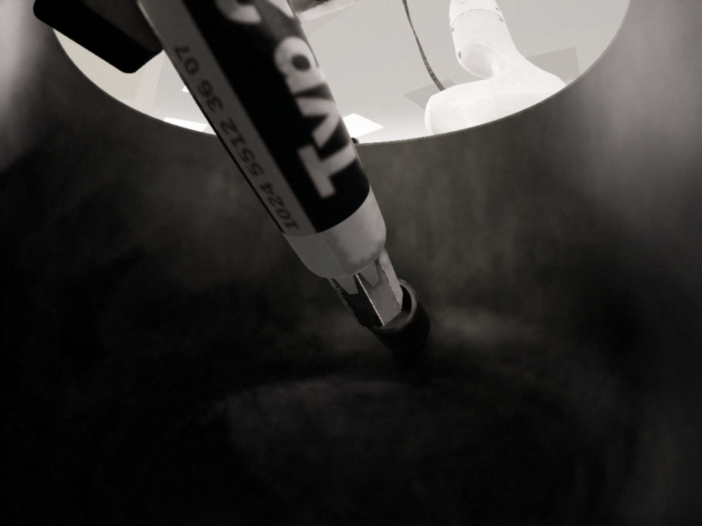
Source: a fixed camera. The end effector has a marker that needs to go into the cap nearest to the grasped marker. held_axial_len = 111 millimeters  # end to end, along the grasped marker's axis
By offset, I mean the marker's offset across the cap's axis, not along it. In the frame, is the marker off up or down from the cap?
down
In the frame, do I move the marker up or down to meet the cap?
up
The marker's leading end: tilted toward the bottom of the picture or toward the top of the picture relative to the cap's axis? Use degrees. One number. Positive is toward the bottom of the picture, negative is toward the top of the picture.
+16
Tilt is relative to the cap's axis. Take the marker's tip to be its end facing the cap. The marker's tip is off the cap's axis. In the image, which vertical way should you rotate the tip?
Up
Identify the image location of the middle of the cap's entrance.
[387, 304]
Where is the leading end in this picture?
[376, 303]
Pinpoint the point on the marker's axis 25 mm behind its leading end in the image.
[334, 224]
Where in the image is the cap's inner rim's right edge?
[412, 301]
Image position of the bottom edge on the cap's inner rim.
[388, 328]
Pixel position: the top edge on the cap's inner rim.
[386, 281]
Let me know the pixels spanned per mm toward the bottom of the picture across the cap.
3.5
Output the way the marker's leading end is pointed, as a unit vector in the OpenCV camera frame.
[0.36, 0.65, 0.67]
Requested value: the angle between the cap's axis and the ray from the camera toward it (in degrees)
22
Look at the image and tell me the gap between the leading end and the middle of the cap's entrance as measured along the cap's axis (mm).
10.4
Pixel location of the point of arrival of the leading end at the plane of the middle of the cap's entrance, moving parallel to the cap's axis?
[386, 315]
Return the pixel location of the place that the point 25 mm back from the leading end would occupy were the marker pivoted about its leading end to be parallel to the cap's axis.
[336, 255]
